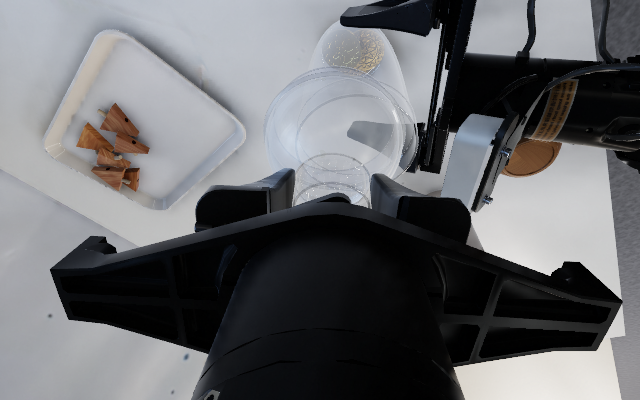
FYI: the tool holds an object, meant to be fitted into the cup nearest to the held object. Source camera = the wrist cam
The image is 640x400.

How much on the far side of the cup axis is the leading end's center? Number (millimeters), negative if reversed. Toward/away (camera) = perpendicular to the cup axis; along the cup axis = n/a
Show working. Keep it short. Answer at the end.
Leading end at [334, 125], cup at [355, 149]
Gap along the axis ≈ 2.4 mm
Pushed straight in, it lands at [334, 123]
Its miss has a component of 26.8 px towards the camera
Scale that way ≈ 1.21 px/mm
Offset = 26.8 / 1.21 = 22.1 mm
Answer: -22.1
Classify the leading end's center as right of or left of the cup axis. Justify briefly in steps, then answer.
Leading end at [334, 125], cup at [355, 149]
Gap along the axis ≈ 2.4 mm
Pushed straight in, it lands at [334, 123]
Its miss has a component of 21.3 px left
Scale that way ≈ 1.49 px/mm
Offset = 21.3 / 1.49 = 14.3 mm
Answer: left
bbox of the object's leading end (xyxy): [273, 65, 396, 171]
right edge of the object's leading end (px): [396, 123]
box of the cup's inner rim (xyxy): [297, 96, 416, 190]
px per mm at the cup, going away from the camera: 1.1
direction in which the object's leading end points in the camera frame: [0.05, -0.72, 0.69]
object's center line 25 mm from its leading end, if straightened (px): [333, 149]
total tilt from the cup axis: 1°
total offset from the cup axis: 26.4 mm
